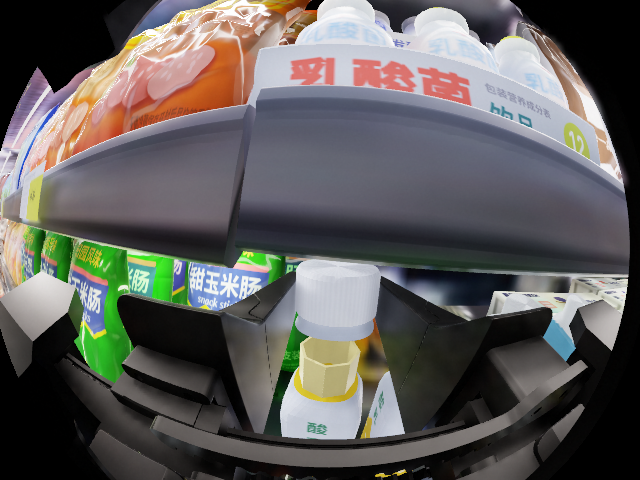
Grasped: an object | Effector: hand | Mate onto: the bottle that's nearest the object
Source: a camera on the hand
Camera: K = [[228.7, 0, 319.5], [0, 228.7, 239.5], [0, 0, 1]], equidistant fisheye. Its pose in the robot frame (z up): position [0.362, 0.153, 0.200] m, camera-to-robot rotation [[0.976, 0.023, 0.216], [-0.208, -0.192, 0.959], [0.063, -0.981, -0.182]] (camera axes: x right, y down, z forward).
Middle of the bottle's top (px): (329, 348)
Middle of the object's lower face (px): (335, 321)
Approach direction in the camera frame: [-0.06, 0.98, 0.18]
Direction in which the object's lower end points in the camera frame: [-0.05, 0.99, 0.11]
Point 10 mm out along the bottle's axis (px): (331, 332)
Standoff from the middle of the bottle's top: 18.8 mm
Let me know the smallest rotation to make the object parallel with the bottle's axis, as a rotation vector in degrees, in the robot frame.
[4, 0, 0]
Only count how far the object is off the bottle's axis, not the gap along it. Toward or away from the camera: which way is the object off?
Toward the camera
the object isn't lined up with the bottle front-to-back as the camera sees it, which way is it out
forward, toward the camera
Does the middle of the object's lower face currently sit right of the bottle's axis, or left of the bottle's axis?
Right
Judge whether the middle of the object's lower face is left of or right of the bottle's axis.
Right
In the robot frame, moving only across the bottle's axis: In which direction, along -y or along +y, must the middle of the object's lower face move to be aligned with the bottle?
+y
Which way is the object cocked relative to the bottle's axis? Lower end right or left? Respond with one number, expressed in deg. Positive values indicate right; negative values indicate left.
1
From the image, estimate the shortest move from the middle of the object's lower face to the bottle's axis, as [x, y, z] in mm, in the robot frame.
[0.0, 3.5, 0.0]
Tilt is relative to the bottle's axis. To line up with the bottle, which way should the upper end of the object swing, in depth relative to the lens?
Toward the lens
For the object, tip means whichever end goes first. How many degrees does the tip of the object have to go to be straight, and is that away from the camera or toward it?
4°, away from the camera
